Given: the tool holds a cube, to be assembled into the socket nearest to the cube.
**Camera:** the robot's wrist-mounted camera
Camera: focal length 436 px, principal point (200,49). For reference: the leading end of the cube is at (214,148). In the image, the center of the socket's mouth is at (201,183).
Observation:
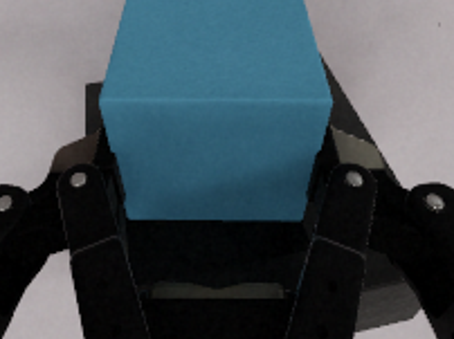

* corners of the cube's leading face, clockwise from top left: (147,92), (281,93), (303,222), (127,221)
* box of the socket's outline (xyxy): [114, 108, 312, 289]
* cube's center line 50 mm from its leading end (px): (214,52)
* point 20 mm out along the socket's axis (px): (201,151)
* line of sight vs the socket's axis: 32°
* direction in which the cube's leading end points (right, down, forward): [0.02, 0.76, 0.65]
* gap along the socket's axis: 6 mm
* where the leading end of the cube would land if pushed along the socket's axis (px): (214,157)
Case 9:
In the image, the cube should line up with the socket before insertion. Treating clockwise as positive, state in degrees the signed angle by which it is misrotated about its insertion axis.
+12°
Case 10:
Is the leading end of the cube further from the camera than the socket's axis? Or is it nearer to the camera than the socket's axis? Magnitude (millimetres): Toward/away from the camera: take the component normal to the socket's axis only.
further, 12 mm
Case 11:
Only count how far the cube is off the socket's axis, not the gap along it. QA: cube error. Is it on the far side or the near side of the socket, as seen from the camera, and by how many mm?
Far side, 12 mm
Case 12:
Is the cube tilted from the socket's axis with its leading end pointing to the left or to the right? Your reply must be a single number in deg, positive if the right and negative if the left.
1
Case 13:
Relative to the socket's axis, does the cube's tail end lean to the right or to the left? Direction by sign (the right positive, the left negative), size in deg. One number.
-1
